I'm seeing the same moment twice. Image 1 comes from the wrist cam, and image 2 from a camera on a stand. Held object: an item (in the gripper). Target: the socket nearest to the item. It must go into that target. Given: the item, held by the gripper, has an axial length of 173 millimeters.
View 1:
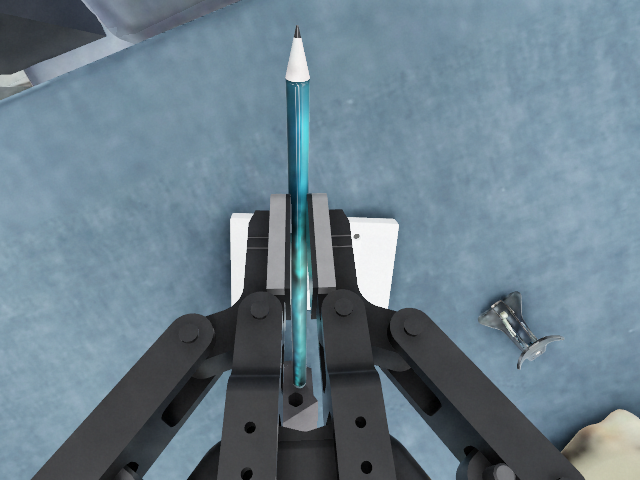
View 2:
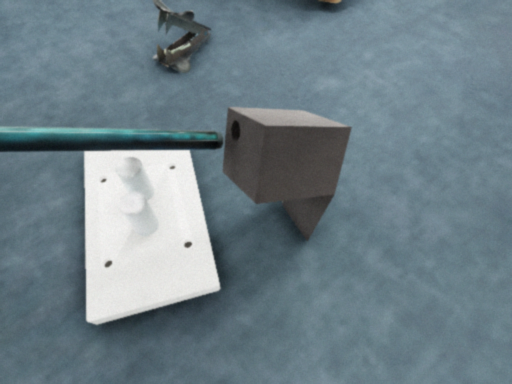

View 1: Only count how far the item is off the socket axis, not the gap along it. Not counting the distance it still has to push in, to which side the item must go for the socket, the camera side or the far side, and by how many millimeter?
To the camera side, 7.4 mm.
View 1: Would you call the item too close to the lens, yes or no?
No
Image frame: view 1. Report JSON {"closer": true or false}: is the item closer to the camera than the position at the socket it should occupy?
{"closer": false}
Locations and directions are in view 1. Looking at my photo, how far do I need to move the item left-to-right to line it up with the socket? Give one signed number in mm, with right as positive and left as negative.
-2.1 mm
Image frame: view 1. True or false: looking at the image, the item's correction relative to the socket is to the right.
False
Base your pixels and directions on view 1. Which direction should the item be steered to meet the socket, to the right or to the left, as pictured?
It should be steered to the left.
